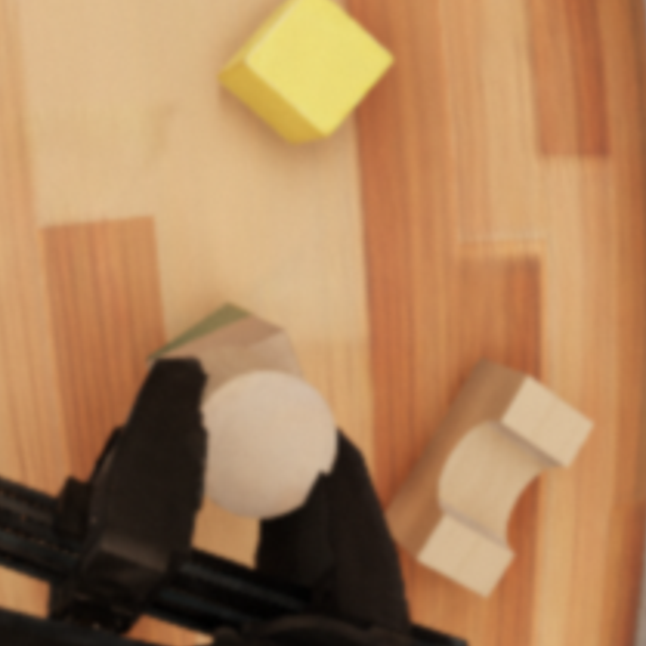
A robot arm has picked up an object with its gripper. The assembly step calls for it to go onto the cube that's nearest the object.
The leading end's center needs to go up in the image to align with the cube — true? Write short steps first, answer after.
Leading end at [227, 410], cube at [251, 418]
Gap along the axis ≈ 1.2 mm
Pushed straight on, it lands at [226, 409]
Its miss has a component of 10.5 px up in the image
Scale that way ≈ 4.52 px/mm
Offset = 10.5 / 4.52 = 2.3 mm
So: no
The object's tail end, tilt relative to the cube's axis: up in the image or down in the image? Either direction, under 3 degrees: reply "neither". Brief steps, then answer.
Leading end at [227, 410]
20 mm back along its center line: [251, 433]
If it were straight, that would be at [250, 433]
The difference has a component of 0.3 px up in the image
At about 5.05 px/mm, that's 0.3 / 5.05 = 0.1 mm
Its tail end leans asin(0.1 / 20) = 0° that way
So: neither
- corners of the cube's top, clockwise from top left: [163, 385], [287, 328], [334, 450], [217, 506]
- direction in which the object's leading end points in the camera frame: [-0.19, -0.26, 0.95]
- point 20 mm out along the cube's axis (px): [276, 442]
